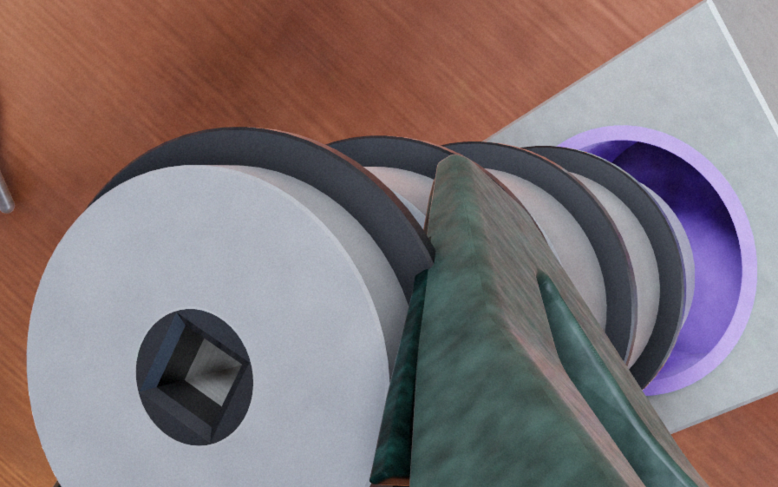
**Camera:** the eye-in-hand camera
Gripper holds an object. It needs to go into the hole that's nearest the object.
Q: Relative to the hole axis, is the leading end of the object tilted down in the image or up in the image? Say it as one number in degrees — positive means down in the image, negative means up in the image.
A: 1
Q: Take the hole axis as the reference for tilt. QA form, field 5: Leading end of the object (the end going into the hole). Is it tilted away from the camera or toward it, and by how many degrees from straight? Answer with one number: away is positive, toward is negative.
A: 15°
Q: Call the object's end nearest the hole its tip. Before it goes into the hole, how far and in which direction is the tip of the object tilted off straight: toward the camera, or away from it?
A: 15° away from the camera
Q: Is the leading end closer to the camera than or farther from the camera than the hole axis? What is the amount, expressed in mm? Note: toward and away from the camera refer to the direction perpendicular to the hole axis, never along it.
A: Farther, 4.6 mm
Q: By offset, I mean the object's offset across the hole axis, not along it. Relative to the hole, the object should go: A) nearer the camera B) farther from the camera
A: A
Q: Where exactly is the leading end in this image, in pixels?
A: [586, 274]
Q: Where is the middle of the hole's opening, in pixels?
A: [623, 262]
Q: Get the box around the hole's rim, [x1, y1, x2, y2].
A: [517, 140, 742, 381]
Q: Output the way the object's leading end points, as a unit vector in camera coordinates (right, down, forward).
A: [0.46, -0.05, 0.89]
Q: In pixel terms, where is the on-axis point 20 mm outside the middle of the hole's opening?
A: [566, 279]
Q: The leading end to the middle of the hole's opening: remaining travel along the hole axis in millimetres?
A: 5.3 mm
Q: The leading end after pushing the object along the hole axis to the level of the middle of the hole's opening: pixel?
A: [601, 270]
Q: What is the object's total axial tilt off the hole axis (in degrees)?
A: 15°
